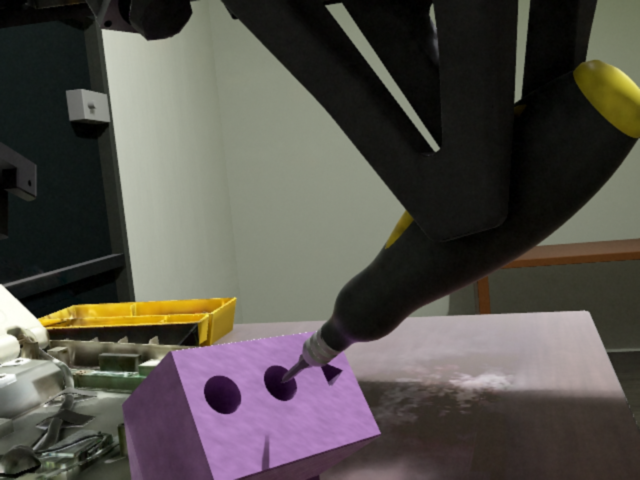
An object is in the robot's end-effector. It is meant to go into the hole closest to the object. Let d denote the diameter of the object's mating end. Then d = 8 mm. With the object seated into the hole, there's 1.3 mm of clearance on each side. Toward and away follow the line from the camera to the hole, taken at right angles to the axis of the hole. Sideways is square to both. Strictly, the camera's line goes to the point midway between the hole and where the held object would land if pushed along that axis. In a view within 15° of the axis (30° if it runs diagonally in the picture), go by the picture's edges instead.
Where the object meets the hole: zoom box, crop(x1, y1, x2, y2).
crop(190, 320, 350, 480)
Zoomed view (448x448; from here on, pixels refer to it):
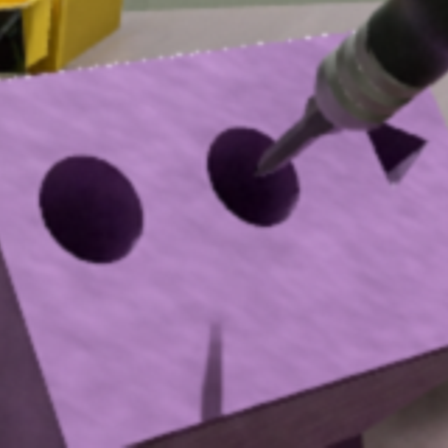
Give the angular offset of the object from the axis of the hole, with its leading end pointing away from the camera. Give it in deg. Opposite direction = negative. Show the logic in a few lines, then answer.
Leading end at (255, 174)
20 mm back along its center line: (373, 73)
If it were straight, that would be at (374, 73)
The difference has a component of 0.6 px toward the camera
At about 7.91 px/mm, that's 0.6 / 7.91 = 0.1 mm
Its rear end leans asin(0.1 / 20) = 0° that way
So: 0
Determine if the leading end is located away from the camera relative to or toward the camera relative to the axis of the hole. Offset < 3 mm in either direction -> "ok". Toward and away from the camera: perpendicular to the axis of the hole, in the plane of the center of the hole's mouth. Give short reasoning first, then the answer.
Leading end at (255, 174), hole at (253, 176)
Gap along the axis ≈ 6.6 mm
Pushed straight in, it lands at (220, 204)
Its miss has a component of 43.9 px toward the camera
Scale that way ≈ 7.89 px/mm
Offset = 43.9 / 7.89 = 5.6 mm
So: Toward
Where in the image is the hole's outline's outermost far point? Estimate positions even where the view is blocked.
(284, 150)
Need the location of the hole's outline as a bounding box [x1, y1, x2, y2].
[207, 127, 298, 226]
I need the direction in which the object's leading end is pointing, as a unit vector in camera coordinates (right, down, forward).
[-0.55, 0.57, 0.61]
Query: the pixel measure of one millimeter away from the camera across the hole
7.7
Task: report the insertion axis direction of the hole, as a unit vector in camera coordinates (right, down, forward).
[-0.55, 0.57, 0.60]
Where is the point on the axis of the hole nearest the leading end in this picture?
(289, 146)
